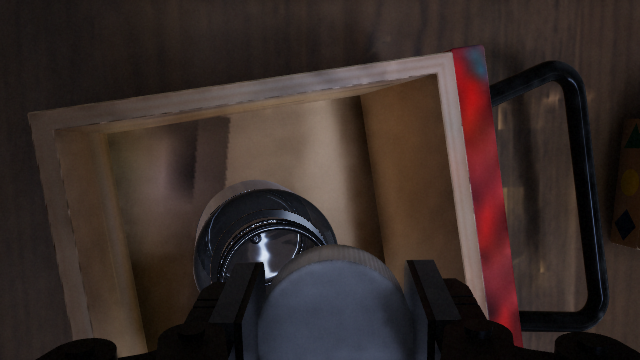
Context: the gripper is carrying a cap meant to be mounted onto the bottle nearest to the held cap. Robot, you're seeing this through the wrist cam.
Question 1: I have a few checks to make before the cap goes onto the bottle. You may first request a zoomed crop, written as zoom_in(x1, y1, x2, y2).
zoom_in(130, 30, 440, 340)
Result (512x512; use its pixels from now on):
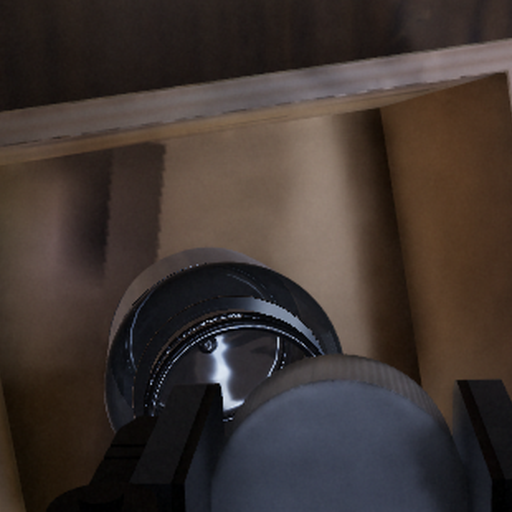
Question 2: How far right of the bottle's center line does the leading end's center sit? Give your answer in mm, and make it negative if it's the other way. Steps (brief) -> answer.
Leading end at (338, 469), bottle at (245, 417)
Gap along the axis ≈ 12.1 mm
Pushed straight on, it lands at (323, 449)
Its miss has a component of 78.0 px right
Scale that way ≈ 5.97 px/mm
Offset = 78.0 / 5.97 = 13.1 mm
So: 13.1
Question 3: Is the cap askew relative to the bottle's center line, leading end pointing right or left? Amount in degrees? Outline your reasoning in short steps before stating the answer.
Leading end at (338, 469)
10 mm back along its center line: (338, 490)
If it were straight, that would be at (352, 488)
The difference has a component of 13.7 px left
At about 6.7 px/mm, that's 13.7 / 6.7 = 2.0 mm
Its back end leans asin(2.0 / 10) = 12° that way, so its leading end points right
So: right, 12°
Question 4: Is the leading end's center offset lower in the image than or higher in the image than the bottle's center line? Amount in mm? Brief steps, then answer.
Leading end at (338, 469), bottle at (245, 417)
Gap along the axis ≈ 12.1 mm
Pushed straight on, it lands at (323, 449)
Its miss has a component of 36.3 px down in the image
Scale that way ≈ 5.95 px/mm
Offset = 36.3 / 5.95 = 6.1 mm
So: lower, 6.1 mm
